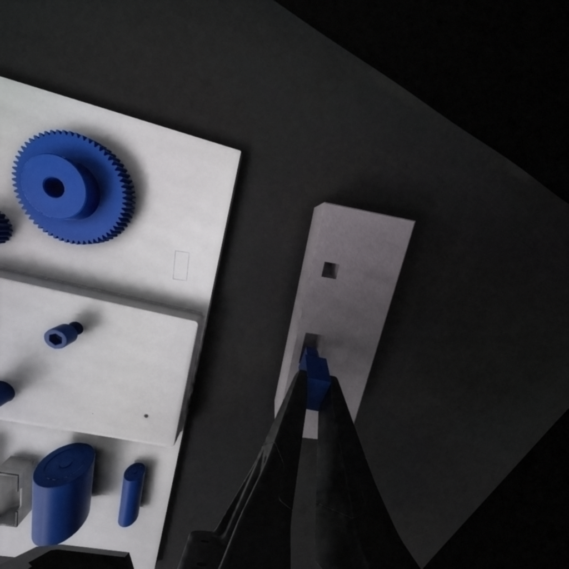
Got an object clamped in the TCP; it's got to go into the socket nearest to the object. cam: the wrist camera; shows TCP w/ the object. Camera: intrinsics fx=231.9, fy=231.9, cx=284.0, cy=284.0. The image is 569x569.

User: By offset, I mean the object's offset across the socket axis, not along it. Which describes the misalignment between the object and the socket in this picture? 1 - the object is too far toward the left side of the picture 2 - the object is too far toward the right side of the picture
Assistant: 1
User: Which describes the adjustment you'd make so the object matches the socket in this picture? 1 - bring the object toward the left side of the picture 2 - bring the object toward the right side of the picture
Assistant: 2
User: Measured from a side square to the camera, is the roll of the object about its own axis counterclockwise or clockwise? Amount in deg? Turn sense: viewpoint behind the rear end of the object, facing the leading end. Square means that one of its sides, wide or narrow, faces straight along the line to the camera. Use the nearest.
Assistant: Clockwise, 22 deg
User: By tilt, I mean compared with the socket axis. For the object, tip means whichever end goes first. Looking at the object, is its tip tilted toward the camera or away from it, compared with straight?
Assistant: toward
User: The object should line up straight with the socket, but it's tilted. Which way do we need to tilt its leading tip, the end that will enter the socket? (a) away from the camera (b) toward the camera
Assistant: a
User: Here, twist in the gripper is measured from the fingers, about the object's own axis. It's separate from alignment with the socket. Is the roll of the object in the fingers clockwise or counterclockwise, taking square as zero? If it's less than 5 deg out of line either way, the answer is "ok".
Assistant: ok
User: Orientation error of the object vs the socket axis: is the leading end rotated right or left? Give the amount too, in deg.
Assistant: Right, 6 deg
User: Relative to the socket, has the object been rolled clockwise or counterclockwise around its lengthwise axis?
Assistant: Clockwise
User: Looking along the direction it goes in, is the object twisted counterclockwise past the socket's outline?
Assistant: No.
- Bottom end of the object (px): (308, 358)
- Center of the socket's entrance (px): (311, 349)
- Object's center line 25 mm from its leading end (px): (313, 392)
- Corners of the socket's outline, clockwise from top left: (305, 332), (325, 335), (317, 366), (298, 363)
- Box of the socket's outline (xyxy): [298, 332, 325, 366]
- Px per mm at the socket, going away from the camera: 1.4
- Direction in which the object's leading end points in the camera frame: [0.00, -0.41, 0.91]
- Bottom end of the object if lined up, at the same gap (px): (314, 356)
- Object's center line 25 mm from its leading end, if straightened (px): (316, 385)
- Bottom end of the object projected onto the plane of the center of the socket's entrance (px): (306, 351)
